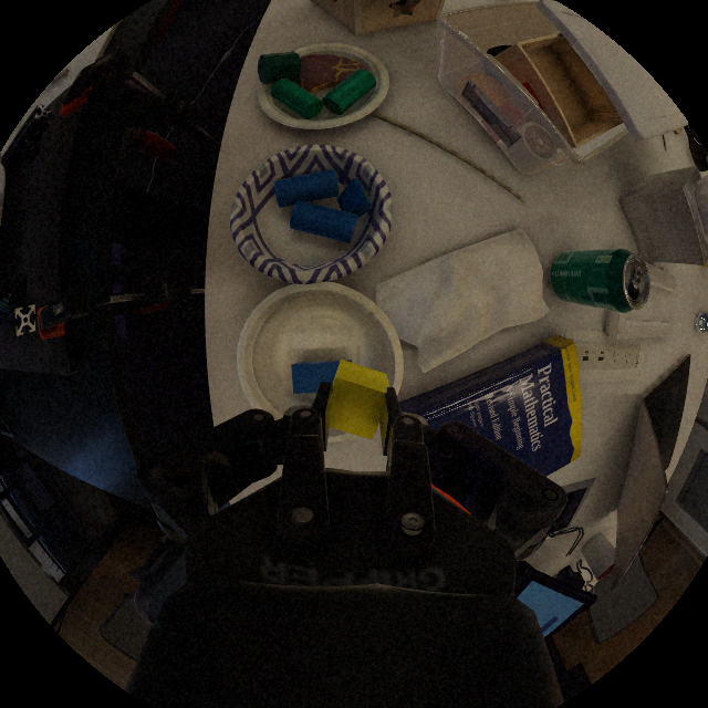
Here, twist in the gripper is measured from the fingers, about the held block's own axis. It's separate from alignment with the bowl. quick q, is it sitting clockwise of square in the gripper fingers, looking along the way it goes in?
yes
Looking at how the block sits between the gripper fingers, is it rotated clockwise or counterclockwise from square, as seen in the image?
Clockwise
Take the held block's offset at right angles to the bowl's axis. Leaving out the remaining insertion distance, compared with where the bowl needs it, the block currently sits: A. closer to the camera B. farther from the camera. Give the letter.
A
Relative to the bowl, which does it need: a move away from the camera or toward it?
away
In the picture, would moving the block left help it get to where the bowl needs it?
Yes
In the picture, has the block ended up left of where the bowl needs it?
No
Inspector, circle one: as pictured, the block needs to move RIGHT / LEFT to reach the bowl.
Left
